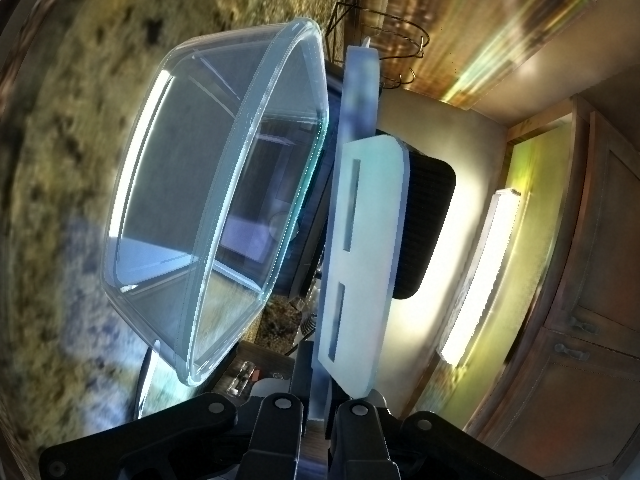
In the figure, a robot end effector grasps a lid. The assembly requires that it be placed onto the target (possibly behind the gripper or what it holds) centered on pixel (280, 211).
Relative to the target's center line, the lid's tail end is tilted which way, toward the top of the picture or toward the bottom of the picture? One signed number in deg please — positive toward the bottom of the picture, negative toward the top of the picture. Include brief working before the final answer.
Leading end at (329, 229)
20 mm back along its center line: (361, 233)
If it were straight, that would be at (360, 240)
The difference has a component of 7.3 px toward the top of the picture
At about 1.64 px/mm, that's 7.3 / 1.64 = 4.5 mm
Its tail end leans asin(4.5 / 20) = 13° that way, so its leading end points toward the bottom of the picture
Answer: -13
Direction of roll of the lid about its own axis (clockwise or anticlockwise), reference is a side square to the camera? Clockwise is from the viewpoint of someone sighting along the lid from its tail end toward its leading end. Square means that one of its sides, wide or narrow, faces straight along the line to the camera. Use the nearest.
Anticlockwise
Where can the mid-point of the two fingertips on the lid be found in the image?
(319, 359)
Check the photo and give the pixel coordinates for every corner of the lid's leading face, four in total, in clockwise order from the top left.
(350, 14), (341, 129), (321, 306), (301, 446)
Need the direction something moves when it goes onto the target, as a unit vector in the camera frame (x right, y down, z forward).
[-0.94, -0.33, 0.03]
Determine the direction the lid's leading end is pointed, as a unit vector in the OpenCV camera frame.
[-0.99, -0.12, 0.04]
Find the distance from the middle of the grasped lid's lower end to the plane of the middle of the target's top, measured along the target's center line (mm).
29.1 mm
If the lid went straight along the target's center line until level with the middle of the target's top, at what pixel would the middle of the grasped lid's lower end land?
(284, 214)
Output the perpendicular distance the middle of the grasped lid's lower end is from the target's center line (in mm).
16.0 mm
